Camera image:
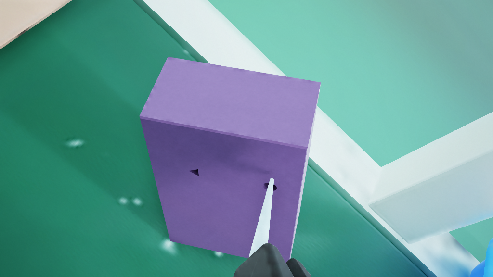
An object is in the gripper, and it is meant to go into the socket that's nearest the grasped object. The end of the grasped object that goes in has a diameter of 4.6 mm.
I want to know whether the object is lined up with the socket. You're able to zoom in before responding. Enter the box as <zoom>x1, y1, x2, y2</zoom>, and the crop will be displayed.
<zoom>200, 117, 360, 277</zoom>
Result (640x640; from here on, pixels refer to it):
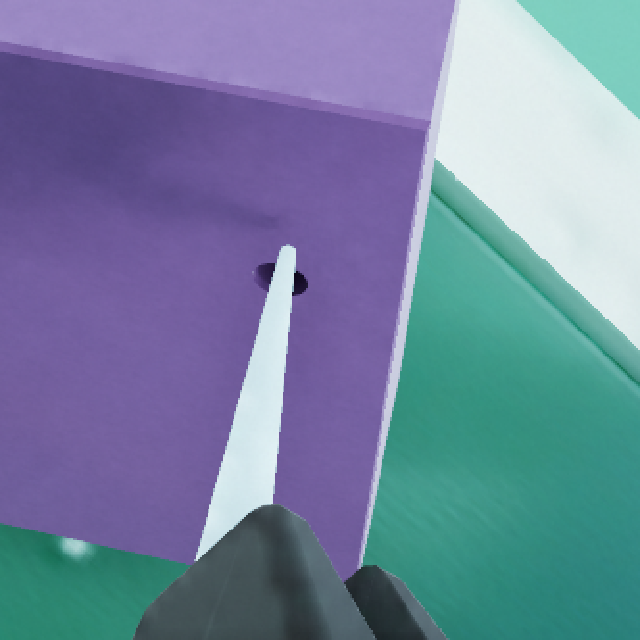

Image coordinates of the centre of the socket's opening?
[279, 279]

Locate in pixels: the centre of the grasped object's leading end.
[288, 251]

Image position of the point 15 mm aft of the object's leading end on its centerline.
[264, 383]

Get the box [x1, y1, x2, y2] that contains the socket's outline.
[251, 263, 307, 296]

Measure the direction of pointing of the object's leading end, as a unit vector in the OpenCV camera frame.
[0.17, -0.66, 0.73]

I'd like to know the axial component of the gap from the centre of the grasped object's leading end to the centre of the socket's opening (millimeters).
3.0

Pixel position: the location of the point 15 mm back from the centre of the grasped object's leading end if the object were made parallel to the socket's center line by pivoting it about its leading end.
[251, 399]

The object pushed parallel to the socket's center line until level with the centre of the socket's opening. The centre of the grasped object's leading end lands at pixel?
[295, 223]

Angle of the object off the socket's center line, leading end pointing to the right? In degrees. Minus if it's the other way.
-2

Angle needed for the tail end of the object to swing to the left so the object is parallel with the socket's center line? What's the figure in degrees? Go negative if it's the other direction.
2

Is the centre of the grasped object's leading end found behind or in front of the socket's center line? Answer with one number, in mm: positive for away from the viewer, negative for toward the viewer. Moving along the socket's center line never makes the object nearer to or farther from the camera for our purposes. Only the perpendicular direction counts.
-9.5

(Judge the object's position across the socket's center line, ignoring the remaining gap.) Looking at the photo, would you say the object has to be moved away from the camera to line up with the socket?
Yes

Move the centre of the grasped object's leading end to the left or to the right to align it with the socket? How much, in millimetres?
0.1 mm left

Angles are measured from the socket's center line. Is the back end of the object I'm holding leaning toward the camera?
Yes.

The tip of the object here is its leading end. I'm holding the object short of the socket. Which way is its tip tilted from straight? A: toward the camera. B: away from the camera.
B
